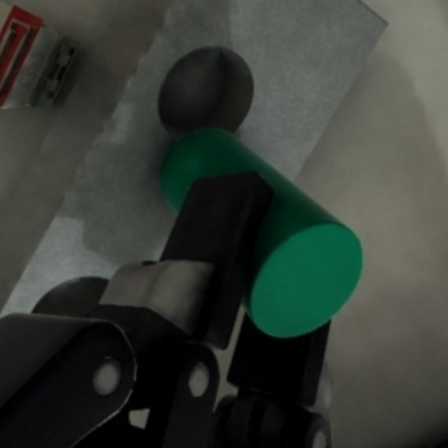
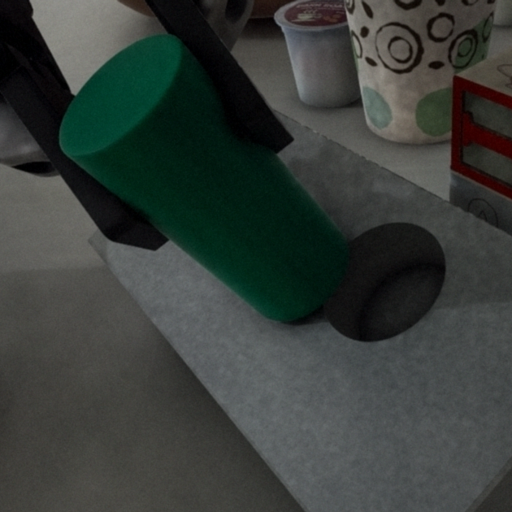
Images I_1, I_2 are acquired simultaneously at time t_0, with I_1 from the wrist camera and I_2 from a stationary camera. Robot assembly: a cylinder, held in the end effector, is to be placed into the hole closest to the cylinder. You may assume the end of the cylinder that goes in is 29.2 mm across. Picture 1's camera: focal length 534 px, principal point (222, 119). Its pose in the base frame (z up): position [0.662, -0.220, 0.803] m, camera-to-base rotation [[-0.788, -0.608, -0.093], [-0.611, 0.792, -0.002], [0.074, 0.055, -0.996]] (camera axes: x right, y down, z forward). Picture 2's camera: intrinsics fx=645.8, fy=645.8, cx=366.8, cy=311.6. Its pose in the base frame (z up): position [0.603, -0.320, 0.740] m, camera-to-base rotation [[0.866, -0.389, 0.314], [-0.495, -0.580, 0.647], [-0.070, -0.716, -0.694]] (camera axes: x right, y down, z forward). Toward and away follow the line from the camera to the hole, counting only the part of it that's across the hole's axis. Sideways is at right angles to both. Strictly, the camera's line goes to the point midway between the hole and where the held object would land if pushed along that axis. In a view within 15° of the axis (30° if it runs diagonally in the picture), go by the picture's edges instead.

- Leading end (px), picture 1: (202, 170)
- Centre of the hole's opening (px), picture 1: (207, 97)
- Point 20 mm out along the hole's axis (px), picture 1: (237, 119)
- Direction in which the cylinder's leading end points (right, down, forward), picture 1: [-0.41, -0.34, 0.85]
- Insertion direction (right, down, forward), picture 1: [-0.42, -0.32, 0.85]
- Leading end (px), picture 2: (299, 270)
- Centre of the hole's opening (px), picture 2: (381, 279)
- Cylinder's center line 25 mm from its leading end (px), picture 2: (237, 209)
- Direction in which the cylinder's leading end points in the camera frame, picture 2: [0.46, 0.48, 0.75]
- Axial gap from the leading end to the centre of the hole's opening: 1.9 mm
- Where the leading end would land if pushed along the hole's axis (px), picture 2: (303, 274)
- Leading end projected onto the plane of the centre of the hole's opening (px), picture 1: (200, 167)
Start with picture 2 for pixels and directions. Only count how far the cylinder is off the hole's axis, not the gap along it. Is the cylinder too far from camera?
Yes
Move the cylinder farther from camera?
No
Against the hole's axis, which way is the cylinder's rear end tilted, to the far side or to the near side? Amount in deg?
1° to the far side
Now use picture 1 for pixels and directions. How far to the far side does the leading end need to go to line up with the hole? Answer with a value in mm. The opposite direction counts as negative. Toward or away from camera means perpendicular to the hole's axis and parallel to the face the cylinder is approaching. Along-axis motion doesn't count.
-14.7
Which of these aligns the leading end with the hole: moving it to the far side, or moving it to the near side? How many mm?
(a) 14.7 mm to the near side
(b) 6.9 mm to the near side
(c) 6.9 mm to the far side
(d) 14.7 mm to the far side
a
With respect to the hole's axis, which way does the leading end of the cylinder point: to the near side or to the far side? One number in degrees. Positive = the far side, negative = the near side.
1
